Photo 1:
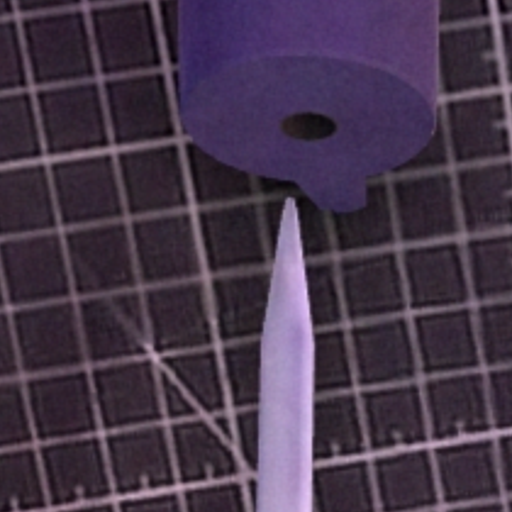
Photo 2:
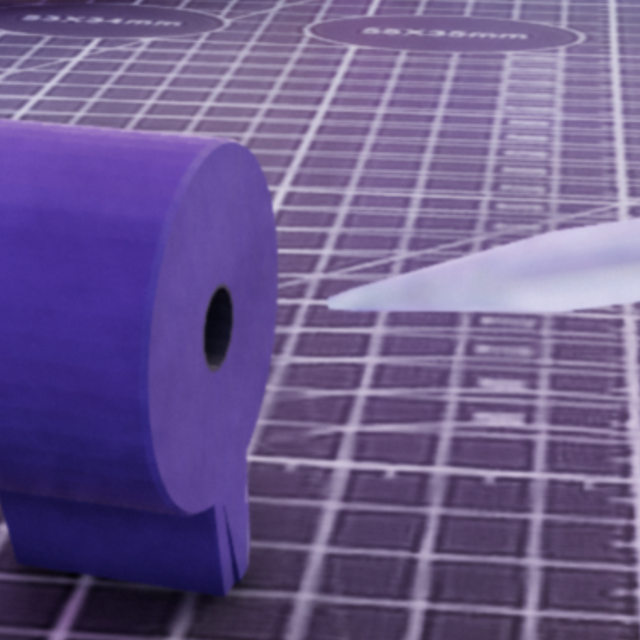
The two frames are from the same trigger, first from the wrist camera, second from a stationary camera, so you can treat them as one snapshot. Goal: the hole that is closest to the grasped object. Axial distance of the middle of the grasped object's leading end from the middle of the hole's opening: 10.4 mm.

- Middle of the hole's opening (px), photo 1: (309, 126)
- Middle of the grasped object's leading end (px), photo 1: (290, 199)
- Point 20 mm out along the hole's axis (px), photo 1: (307, 293)
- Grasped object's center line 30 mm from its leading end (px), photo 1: (286, 433)
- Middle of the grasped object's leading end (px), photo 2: (329, 303)
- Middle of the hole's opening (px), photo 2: (218, 327)
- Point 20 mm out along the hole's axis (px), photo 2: (450, 354)
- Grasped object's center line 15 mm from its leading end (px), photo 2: (506, 278)
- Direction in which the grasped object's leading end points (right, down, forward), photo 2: [-0.91, 0.13, 0.39]
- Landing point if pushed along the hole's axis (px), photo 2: (208, 289)
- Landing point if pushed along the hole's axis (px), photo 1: (290, 109)
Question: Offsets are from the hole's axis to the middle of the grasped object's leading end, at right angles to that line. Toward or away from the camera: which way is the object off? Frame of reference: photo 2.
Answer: Toward the camera
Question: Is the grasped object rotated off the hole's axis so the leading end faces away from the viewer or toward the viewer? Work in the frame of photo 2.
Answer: Away
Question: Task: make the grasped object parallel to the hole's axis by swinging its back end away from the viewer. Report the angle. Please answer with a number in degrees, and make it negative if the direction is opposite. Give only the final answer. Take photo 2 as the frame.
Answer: 6
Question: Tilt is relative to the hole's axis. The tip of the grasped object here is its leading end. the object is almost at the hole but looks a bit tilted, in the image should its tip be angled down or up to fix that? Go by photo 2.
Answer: its tip should be angled up.
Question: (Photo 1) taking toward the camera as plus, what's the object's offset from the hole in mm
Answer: +4.1 mm
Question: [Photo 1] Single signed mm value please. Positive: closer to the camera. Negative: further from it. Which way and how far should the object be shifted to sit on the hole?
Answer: -4.1
